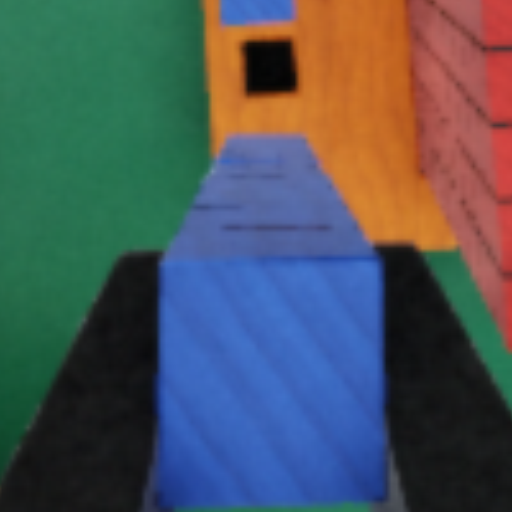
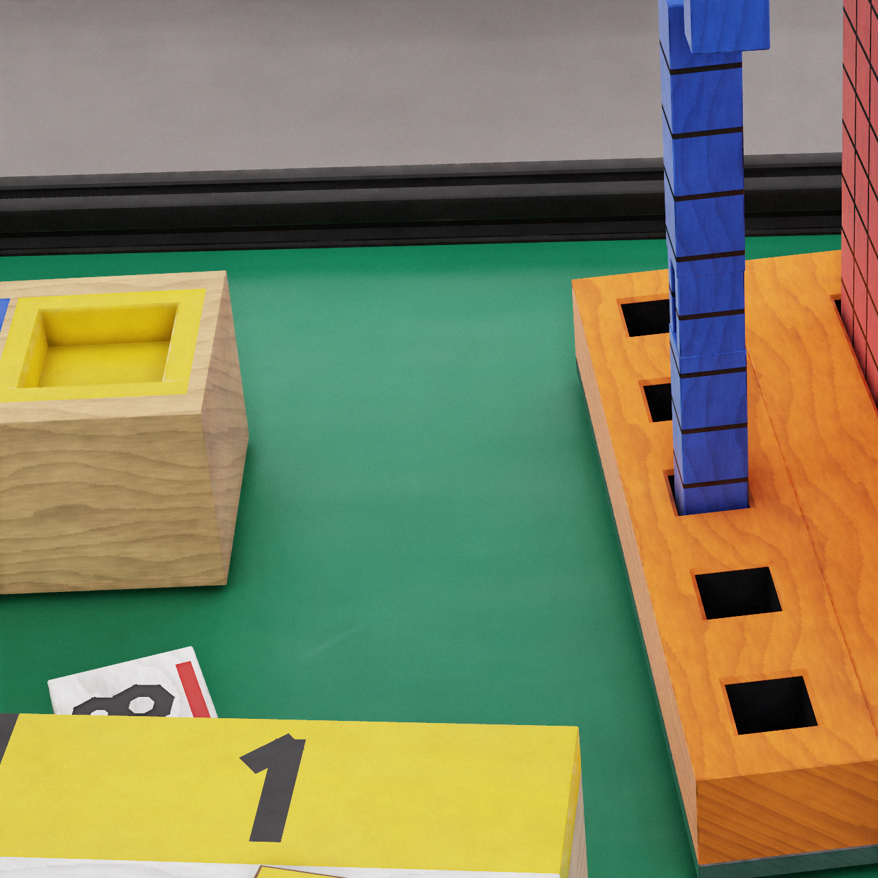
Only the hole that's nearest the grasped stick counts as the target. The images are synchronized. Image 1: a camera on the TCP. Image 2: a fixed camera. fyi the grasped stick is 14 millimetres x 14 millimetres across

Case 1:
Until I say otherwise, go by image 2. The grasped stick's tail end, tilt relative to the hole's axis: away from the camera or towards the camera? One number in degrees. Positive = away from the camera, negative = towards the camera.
10
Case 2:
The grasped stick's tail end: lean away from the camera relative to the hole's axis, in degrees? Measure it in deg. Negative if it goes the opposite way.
10
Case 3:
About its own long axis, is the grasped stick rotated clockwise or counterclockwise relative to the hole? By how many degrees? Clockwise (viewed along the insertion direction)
4° clockwise
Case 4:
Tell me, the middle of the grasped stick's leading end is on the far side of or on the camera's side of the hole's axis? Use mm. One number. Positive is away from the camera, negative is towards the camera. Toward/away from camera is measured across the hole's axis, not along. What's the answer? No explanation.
2.8
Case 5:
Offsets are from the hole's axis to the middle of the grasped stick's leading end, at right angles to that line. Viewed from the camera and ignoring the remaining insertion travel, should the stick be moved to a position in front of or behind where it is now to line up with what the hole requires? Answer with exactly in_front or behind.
in_front
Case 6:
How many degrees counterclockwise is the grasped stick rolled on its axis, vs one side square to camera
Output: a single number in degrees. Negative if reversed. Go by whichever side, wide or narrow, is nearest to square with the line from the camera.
6
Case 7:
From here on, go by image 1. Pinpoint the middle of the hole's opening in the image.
(269, 67)
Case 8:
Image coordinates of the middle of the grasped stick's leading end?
(265, 174)
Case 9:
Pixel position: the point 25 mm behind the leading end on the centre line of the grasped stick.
(266, 188)
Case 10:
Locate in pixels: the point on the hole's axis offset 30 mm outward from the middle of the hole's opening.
(268, 87)
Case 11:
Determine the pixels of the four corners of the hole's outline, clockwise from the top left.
(239, 41), (295, 36), (299, 93), (243, 97)
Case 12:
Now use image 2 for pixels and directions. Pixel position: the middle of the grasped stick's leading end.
(726, 41)
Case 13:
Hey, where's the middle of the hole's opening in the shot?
(738, 589)
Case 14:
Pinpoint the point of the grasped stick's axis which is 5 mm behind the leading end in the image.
(726, 14)
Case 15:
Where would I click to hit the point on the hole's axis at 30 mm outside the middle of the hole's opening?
(735, 469)
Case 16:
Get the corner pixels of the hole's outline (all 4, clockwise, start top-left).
(691, 569), (770, 560), (785, 609), (705, 618)
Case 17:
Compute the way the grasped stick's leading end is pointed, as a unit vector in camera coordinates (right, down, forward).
[0.07, 0.91, 0.41]
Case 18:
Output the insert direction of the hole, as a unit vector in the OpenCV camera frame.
[0.08, 0.82, 0.56]
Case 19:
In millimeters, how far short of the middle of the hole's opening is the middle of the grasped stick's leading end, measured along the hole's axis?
122.8 mm
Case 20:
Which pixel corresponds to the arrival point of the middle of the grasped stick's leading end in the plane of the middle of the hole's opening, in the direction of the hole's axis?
(736, 581)
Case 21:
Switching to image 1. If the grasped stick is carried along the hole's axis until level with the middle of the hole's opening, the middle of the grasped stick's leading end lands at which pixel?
(269, 57)
